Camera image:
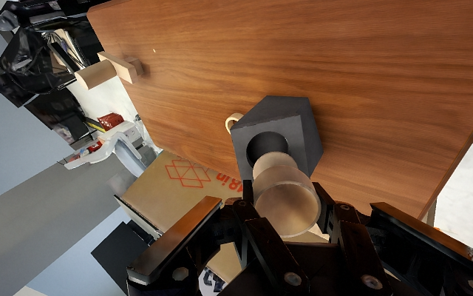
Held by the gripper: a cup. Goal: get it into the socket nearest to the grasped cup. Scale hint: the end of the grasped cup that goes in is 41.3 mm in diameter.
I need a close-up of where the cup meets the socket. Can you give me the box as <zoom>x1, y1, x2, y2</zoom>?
<zoom>210, 110, 350, 250</zoom>
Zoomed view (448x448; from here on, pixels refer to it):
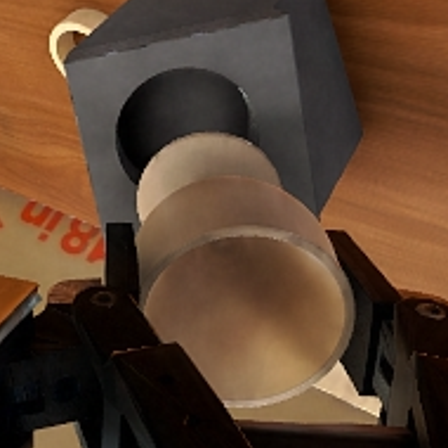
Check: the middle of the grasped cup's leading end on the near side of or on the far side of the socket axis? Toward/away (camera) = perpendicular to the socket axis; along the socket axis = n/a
far side
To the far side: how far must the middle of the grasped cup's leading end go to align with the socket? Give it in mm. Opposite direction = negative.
-13.9
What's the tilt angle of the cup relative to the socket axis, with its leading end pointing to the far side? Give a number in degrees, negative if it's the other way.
-6.8
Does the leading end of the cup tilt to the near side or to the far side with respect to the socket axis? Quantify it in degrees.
near side, 6.8 deg
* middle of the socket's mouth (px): (187, 138)
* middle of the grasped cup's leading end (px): (207, 195)
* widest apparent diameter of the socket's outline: 145 px
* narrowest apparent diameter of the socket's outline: 137 px
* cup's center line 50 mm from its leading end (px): (236, 301)
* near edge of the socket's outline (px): (164, 70)
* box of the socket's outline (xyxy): [115, 67, 259, 205]
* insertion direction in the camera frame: [0.06, -0.24, 0.97]
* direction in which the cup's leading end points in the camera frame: [0.05, -0.36, 0.93]
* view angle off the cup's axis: 28.4 deg
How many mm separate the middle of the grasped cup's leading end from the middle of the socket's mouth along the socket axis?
Can't tell exactly from this far: about 0 to 20 mm. A closer look would settle it.
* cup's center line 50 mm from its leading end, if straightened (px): (234, 276)
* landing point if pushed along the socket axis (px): (201, 178)
